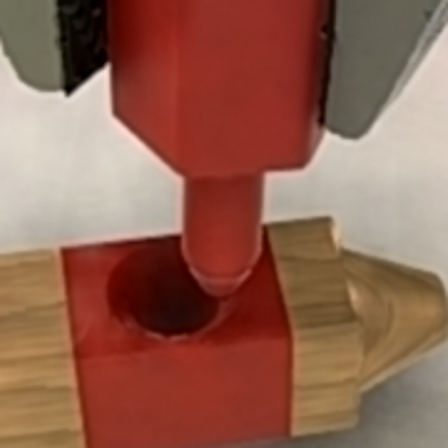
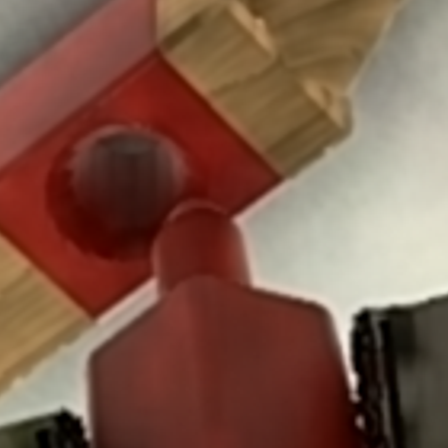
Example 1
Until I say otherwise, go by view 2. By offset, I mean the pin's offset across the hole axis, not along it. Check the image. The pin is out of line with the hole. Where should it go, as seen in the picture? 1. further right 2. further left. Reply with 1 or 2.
2
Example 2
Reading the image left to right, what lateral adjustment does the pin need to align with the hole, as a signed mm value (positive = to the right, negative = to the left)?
-5.1 mm
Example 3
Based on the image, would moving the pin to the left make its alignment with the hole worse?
No
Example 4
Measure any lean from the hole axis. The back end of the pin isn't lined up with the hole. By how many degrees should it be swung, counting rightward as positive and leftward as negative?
-4°
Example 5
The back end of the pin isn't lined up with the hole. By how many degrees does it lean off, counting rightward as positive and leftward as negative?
+4°
